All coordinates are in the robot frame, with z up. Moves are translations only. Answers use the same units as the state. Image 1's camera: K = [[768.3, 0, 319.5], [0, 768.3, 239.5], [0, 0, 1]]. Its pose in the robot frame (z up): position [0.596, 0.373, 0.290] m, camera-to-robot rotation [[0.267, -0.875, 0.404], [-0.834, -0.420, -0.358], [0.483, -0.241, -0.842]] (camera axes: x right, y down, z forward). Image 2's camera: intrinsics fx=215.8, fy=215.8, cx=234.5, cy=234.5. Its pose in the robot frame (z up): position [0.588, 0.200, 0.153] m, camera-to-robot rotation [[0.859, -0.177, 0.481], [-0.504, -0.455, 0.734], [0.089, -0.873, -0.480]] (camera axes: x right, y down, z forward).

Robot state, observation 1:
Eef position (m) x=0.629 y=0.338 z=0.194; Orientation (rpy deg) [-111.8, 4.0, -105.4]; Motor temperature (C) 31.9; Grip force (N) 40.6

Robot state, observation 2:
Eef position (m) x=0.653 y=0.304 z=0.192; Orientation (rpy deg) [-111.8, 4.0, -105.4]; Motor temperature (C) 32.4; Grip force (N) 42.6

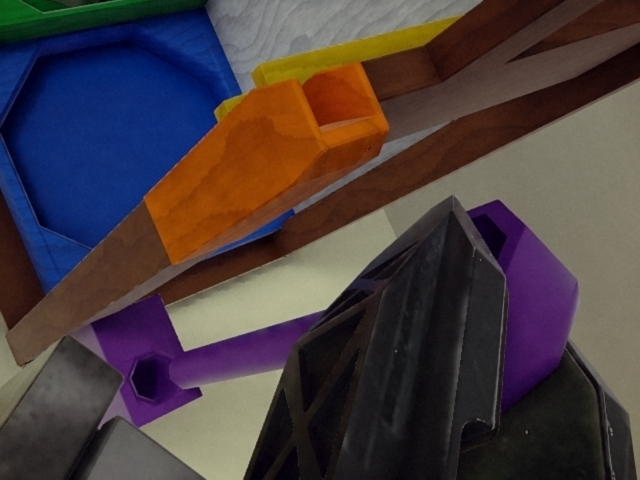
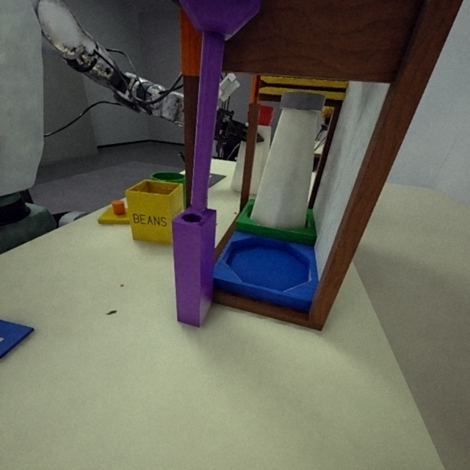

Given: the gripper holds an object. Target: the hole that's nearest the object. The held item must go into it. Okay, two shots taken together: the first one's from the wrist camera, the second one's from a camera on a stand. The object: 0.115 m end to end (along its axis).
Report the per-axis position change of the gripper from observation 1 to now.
x=0.024 y=-0.034 z=-0.002

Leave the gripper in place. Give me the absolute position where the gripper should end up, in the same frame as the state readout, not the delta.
x=0.653 y=0.304 z=0.192

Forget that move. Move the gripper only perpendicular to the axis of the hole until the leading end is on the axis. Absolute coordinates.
x=0.651 y=0.308 z=0.192

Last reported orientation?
[-111.8, 4.0, -105.4]
